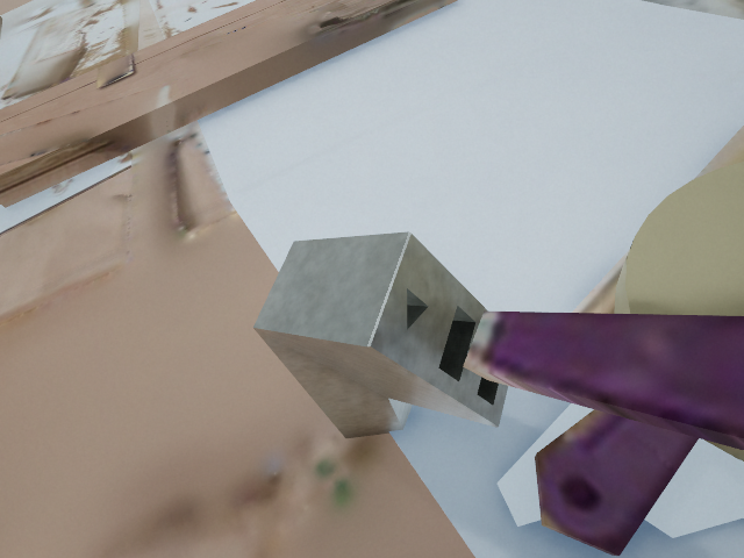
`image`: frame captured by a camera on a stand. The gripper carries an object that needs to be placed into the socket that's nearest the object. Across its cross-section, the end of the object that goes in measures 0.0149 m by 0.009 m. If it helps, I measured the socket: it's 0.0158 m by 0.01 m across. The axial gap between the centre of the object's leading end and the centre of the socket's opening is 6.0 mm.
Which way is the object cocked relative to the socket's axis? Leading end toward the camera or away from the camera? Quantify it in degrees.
12.8° away
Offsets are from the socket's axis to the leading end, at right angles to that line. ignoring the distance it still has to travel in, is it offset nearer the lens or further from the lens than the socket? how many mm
further from the lens, 1.5 mm
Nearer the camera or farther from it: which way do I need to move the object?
Nearer the camera.
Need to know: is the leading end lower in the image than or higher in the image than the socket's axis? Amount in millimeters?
0.4 mm higher
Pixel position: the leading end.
[484, 345]
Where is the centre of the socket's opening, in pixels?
[458, 343]
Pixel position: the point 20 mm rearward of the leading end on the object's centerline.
[564, 357]
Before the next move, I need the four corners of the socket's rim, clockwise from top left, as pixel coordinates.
[457, 305], [475, 322], [459, 382], [438, 367]
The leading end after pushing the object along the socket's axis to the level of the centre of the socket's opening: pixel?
[461, 342]
